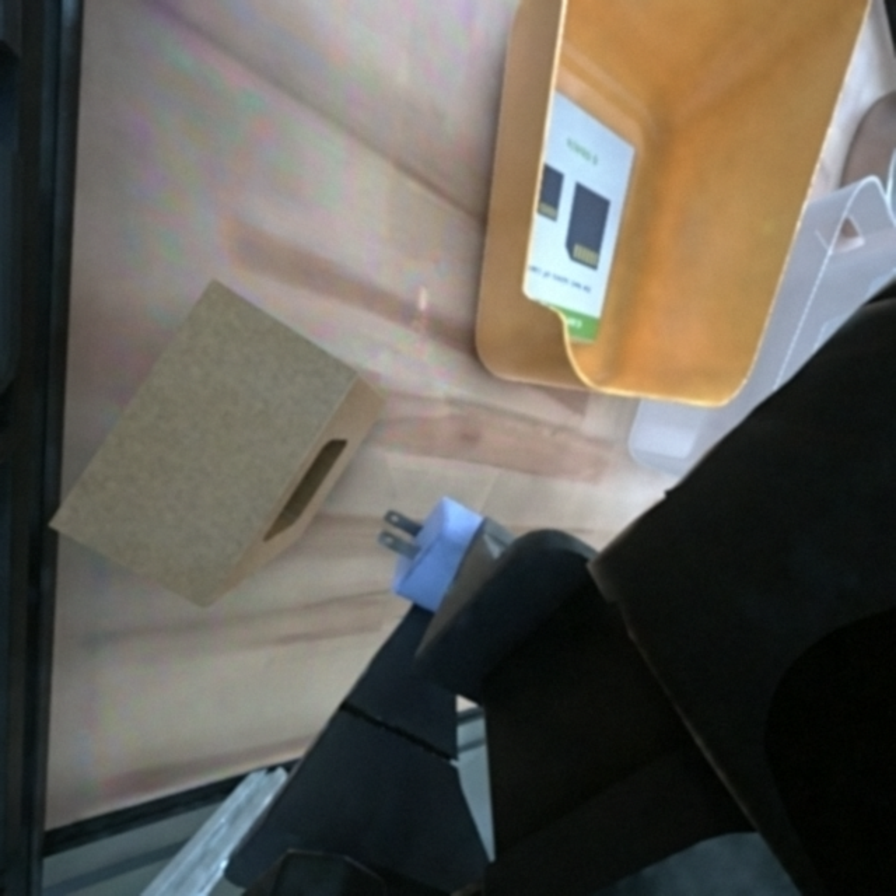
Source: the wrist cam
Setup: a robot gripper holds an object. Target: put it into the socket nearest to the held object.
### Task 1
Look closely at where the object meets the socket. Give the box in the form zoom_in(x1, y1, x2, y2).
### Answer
zoom_in(200, 320, 510, 630)
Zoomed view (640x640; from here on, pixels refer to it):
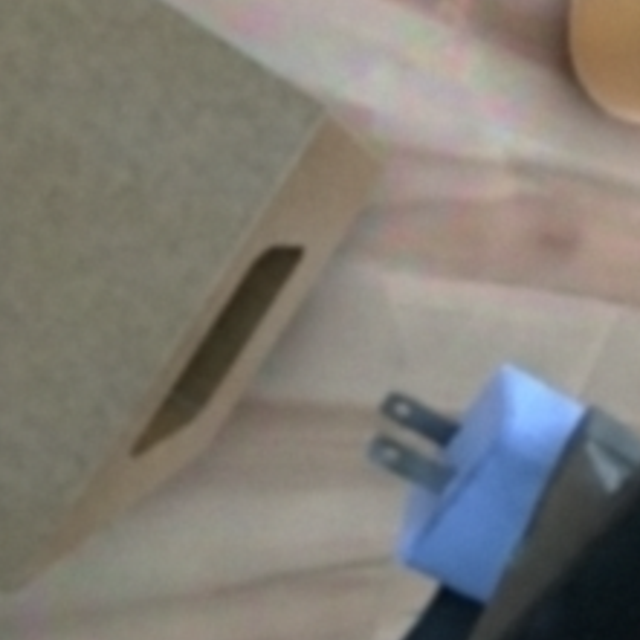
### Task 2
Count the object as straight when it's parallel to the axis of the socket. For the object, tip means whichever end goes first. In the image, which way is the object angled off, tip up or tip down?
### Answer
Tip down
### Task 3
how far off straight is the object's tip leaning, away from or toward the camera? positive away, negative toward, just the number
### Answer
-8°
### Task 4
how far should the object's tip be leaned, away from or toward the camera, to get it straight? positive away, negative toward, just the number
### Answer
+8°
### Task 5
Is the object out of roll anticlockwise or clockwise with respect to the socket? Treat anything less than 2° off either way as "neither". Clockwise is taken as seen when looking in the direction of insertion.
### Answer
Anticlockwise
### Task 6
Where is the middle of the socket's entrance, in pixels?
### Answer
x=227, y=342
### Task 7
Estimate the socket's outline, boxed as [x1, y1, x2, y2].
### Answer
[118, 244, 311, 469]
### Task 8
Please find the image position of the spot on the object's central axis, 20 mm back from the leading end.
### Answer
x=469, y=467
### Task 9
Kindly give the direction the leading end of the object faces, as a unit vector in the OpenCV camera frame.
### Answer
[-0.82, -0.52, -0.23]
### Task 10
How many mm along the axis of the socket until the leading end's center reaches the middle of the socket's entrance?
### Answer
29.3 mm
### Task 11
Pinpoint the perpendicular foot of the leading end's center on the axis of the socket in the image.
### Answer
x=372, y=429
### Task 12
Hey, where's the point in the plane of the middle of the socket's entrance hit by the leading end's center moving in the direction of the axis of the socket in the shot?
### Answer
x=238, y=335
